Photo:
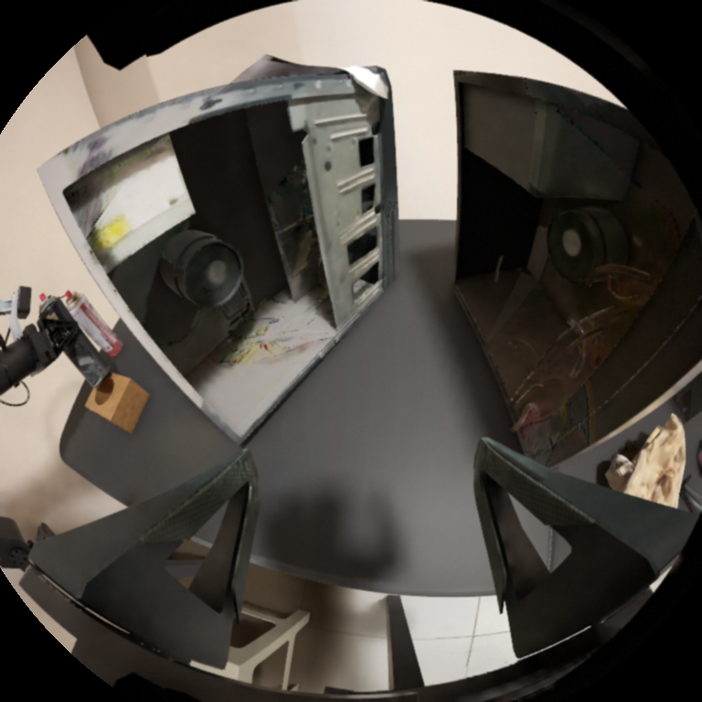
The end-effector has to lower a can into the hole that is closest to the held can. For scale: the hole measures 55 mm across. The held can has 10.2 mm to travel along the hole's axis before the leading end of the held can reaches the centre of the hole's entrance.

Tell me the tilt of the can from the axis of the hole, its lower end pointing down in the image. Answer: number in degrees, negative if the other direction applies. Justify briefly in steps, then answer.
Lower end at (101, 376)
50 mm back along its center line: (84, 356)
If it were straight, that would be at (83, 360)
The difference has a component of 4.2 px up in the image
At about 0.55 px/mm, that's 4.2 / 0.55 = 7.6 mm
Its top leans asin(7.6 / 50) = 9° that way, so its lower end points down in the image
Answer: 9

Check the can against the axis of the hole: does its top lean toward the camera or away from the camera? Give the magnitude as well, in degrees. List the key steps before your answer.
If it were straight, the can would be seen about 61° from end-on
It's seen about 78° from end-on
Its top leans 78 - 61 = 17° away from the camera, so its lower end points toward the camera
Answer: 17° away
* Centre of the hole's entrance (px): (104, 391)
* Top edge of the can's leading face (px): (110, 366)
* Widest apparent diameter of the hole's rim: 30 px
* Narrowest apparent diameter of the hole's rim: 15 px
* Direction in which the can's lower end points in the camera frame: [0.31, 0.73, 0.61]
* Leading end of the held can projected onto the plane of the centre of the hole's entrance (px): (105, 379)
